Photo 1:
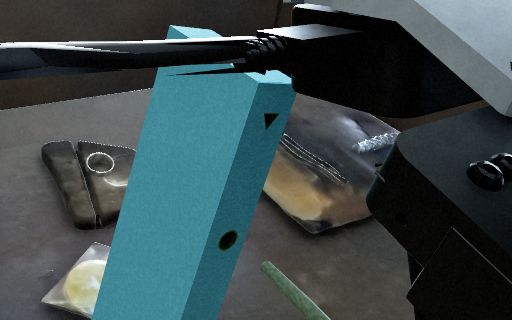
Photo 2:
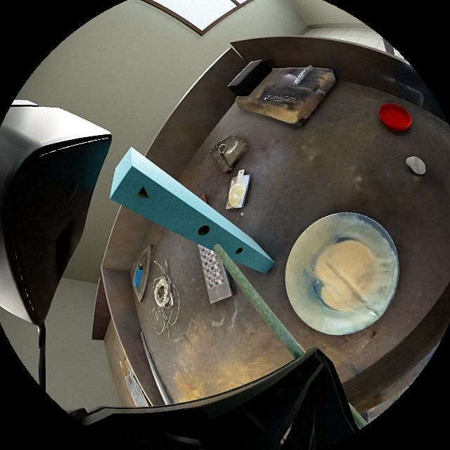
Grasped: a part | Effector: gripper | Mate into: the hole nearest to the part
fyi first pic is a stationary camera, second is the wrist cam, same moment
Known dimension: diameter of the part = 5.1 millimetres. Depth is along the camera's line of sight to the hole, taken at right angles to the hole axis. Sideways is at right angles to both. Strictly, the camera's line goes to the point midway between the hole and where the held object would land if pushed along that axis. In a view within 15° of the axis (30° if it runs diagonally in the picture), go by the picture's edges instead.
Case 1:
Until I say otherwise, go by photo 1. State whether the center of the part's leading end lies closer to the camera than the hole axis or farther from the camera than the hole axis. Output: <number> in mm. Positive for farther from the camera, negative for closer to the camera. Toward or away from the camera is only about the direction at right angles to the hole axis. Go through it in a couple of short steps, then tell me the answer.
Photo 1: leading end at (263, 264), hole at (228, 240)
Photo 2: leading end at (215, 245), hole at (203, 230)
Let g be the gap along the axis, d the offset away from photo 1's camera, and s the offset downward in photo 1
s ≈ -2.1 mm
In photo 1 it looks 14.2 mm out along the axis: 0.82 g + 0.58 d = 14.2
In photo 2 it looks 0.7 mm across the axis (right is positive): 0.95 d - 0.31 s = 0.7
Solving: g = 17.3 mm, d = 0.1 mm
Final answer: +0.1
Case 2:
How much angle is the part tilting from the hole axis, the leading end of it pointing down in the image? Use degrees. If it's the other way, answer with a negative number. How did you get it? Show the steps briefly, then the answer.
Leading end at (263, 264)
20 mm back along its center line: (301, 302)
If it were straight, that would be at (303, 299)
The difference has a component of 2.9 px down in the image
At about 3.15 px/mm, that's 2.9 / 3.15 = 0.9 mm
Its back end leans asin(0.9 / 20) = 3° that way, so its leading end points up in the image
Final answer: -3
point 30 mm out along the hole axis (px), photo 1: (283, 291)
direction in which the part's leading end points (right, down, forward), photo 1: [-0.61, -0.52, 0.60]
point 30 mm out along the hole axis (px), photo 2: (226, 263)
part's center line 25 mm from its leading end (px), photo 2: (240, 278)
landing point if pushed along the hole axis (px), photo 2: (203, 228)
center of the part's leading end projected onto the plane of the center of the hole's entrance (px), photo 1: (232, 235)
